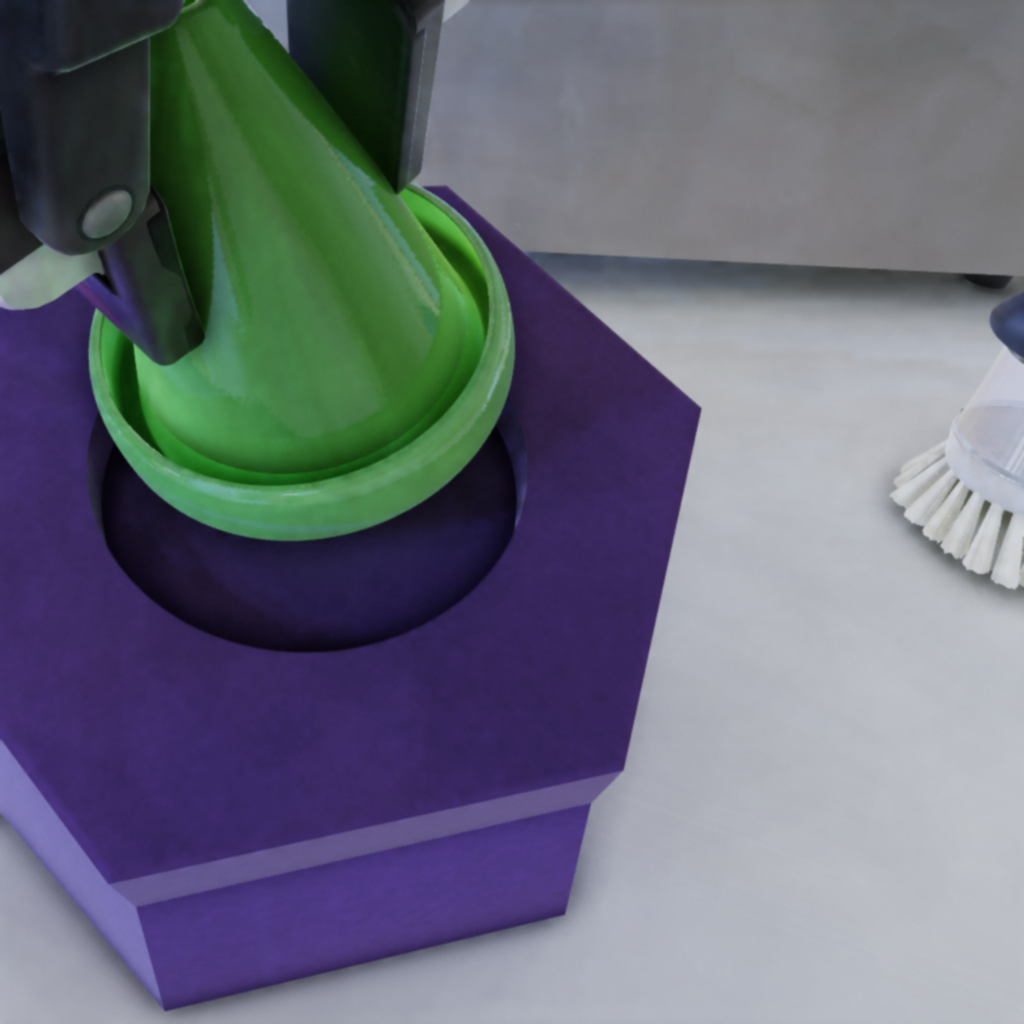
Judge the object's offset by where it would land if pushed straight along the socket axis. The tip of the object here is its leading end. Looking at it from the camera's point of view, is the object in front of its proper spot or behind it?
behind
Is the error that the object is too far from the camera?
Yes
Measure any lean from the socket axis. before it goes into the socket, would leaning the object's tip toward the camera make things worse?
no
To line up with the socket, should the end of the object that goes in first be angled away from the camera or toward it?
toward
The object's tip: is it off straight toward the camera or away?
Away, by 3.7°.
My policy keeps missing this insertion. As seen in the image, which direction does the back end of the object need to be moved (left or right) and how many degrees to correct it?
Right, 11.3 degrees
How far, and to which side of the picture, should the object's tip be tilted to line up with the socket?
11.3° to the left
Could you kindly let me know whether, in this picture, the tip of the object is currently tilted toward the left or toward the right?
The tip is tilted toward the right.
